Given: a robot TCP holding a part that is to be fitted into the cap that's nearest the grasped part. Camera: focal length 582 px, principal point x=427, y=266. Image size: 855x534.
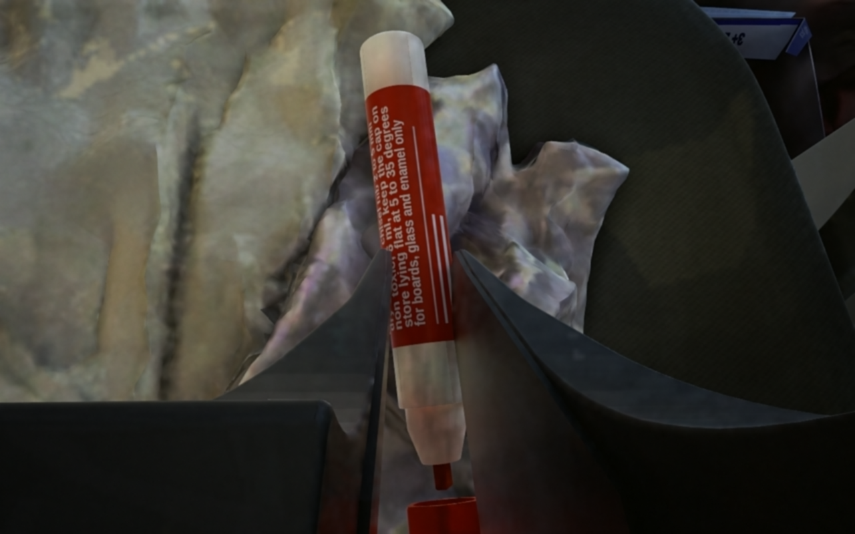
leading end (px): x=444, y=488
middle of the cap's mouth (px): x=444, y=502
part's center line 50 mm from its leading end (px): x=418, y=275
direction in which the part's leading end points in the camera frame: [0.12, 0.98, -0.17]
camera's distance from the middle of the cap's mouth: 14.2 cm
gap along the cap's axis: 2.8 mm
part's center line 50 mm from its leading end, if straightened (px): x=424, y=280
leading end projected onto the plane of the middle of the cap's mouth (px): x=445, y=501
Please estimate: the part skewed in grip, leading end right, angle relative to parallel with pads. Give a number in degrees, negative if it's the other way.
6
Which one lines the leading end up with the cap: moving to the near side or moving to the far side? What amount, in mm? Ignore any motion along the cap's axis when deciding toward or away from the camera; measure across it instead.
Unclear from this view: somewhere between 11.0 mm to the near side and 1.0 mm to the far side. I'd look again from closer, or from another side.
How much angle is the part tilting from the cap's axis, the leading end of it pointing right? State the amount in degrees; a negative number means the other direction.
1
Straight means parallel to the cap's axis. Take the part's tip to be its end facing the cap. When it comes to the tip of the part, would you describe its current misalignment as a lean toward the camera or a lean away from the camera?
Away
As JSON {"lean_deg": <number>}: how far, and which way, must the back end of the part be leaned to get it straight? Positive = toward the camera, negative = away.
{"lean_deg": -7}
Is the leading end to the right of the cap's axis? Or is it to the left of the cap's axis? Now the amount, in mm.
right, 0.3 mm
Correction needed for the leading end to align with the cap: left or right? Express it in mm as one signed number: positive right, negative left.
-0.3
